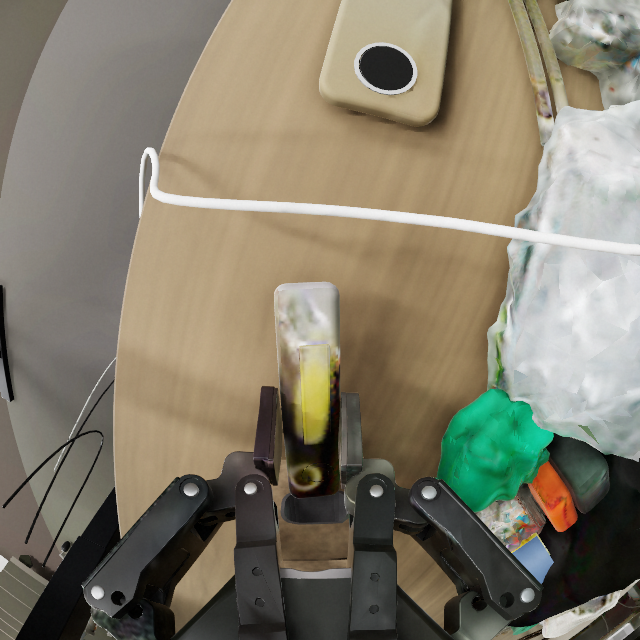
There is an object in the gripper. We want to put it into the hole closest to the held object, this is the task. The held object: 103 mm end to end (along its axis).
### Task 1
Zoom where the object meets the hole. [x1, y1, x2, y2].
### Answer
[210, 310, 460, 560]
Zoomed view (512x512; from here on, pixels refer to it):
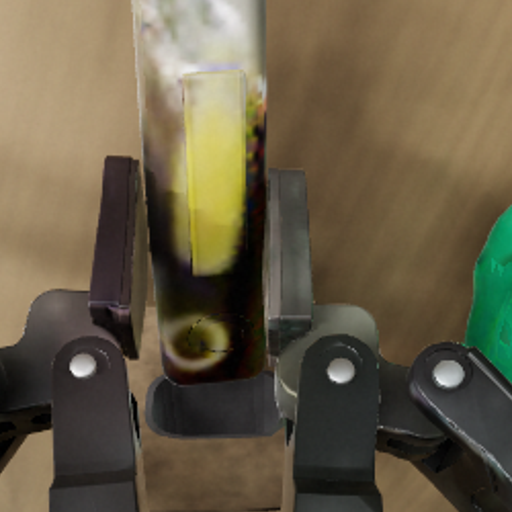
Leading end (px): (213, 371)
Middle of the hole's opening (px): (217, 403)
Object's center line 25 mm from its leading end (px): (210, 293)
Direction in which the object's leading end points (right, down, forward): [0.02, 0.97, 0.23]
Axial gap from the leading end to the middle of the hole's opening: 2.3 mm
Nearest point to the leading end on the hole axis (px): (216, 397)
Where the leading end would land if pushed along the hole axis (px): (214, 377)
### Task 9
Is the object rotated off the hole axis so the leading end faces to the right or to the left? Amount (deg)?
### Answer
1 deg left
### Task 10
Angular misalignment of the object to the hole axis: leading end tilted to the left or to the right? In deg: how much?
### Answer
1 deg left
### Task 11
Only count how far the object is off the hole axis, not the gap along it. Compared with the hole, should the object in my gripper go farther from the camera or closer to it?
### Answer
It should go closer to the camera.
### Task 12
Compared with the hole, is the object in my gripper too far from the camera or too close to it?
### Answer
It's too far from the camera.
